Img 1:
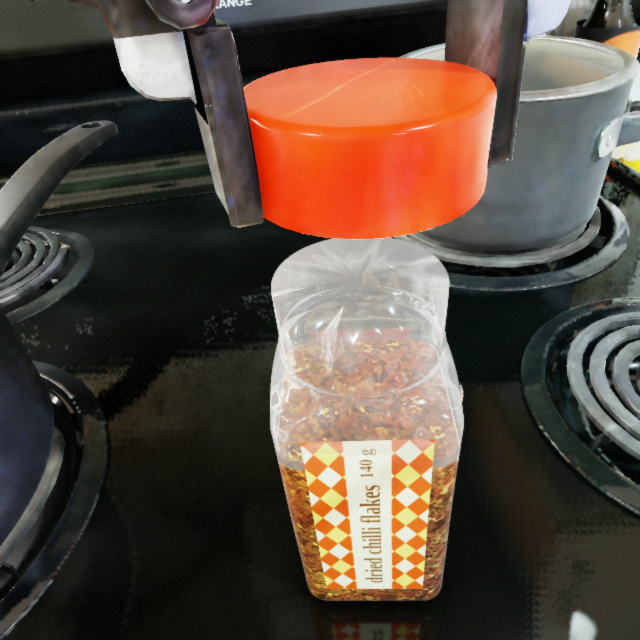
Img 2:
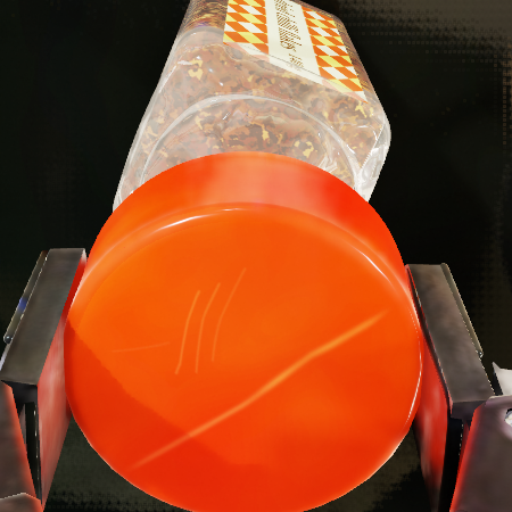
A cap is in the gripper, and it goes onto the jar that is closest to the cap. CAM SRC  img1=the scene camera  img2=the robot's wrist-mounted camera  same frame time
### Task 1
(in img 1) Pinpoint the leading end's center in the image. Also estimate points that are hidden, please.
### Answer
(364,182)
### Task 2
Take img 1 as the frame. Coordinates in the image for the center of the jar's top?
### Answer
(358,278)
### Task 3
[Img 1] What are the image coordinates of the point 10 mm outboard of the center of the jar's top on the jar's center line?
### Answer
(357,247)
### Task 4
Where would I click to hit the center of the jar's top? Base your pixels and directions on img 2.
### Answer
(248,244)
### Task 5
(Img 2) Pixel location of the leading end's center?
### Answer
(244,300)
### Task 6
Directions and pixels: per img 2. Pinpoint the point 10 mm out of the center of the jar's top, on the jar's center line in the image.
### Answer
(247,268)
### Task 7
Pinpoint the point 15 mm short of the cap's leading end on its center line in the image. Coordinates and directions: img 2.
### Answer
(242,350)
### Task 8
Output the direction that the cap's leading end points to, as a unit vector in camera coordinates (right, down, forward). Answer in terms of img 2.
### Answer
[0.01, -0.31, 0.95]
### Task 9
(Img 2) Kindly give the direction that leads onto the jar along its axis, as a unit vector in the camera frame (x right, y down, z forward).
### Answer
[0.01, -0.32, 0.95]
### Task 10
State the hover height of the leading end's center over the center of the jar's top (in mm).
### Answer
30.6 mm
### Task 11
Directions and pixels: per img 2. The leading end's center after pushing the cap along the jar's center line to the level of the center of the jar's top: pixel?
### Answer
(247,222)
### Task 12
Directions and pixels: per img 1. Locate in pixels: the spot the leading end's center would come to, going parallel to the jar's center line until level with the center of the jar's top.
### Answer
(366,287)
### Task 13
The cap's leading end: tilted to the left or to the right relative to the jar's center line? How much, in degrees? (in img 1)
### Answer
Left, 1°
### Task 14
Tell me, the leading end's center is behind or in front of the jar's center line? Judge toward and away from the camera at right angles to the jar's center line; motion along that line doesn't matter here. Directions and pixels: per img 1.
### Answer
In front
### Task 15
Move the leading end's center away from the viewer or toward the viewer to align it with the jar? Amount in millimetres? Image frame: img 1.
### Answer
Away, 4.6 mm
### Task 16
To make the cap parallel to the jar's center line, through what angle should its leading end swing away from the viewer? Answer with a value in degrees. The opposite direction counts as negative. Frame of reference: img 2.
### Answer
-1
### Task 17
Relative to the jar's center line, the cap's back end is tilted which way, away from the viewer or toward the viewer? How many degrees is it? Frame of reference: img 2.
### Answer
Toward, 1°
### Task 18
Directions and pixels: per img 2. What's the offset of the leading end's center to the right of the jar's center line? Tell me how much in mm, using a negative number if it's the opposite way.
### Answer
-0.2
